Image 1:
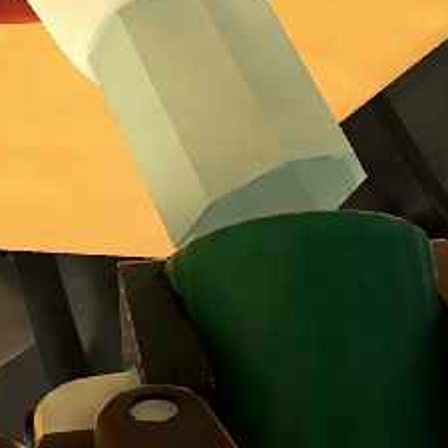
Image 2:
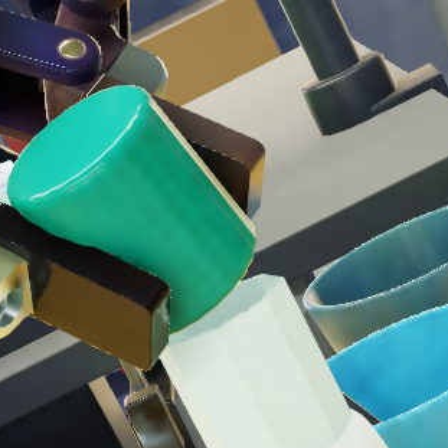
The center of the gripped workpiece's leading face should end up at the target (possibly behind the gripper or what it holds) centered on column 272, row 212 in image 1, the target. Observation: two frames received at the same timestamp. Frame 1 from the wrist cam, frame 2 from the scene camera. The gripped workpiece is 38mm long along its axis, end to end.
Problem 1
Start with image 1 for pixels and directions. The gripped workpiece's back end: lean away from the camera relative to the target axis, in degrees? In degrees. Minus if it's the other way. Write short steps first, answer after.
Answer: If it were straight, the gripped workpiece would be seen about 72° from end-on
It's seen about 73° from end-on
Its back end leans 73 - 72 = 1° away from the camera, so its leading end points towards the camera
Answer: 1

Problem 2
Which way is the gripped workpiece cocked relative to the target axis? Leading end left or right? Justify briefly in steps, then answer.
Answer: Leading end at (295, 250)
20 mm back along its center line: (317, 407)
If it were straight, that would be at (369, 391)
The difference has a component of 53.7 px left
At about 8.13 px/mm, that's 53.7 / 8.13 = 6.6 mm
Its back end leans asin(6.6 / 20) = 19° that way, so its leading end points right
Answer: Right

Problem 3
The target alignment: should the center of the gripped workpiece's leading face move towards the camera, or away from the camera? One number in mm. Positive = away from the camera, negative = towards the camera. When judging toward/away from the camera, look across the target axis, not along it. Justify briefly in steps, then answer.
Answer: Image 1: leading end at (295, 250), target at (272, 212)
Image 2: leading end at (187, 281), target at (216, 308)
Let g be the gap along the axis, d the offset away from image 1's camera, and s the offset to the right in image 1
s ≈ 0.3 mm
In image 1 it looks 5.7 mm out along the axis: 0.94 g + 0.34 d = 5.7
In image 2 it looks -2.7 mm across the axis (right is positive): 0.84 d + 0.54 s = -2.7
Solving: g = 7.3 mm, d = -3.4 mm
Answer: 3.4

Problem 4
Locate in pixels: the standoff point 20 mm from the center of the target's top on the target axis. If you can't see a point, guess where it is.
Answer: (342, 344)

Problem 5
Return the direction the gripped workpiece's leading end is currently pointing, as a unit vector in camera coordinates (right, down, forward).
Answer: [-0.06, -0.88, 0.48]

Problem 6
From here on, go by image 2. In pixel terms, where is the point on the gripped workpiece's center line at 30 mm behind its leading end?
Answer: (98, 172)

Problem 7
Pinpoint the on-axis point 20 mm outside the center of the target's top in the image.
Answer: (171, 220)

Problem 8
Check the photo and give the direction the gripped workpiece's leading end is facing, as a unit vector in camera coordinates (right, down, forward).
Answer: [0.54, 0.69, 0.48]

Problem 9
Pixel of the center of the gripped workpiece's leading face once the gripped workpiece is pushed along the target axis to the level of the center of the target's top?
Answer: (203, 312)

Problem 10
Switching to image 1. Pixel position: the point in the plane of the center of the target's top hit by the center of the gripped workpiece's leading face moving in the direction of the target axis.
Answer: (270, 203)
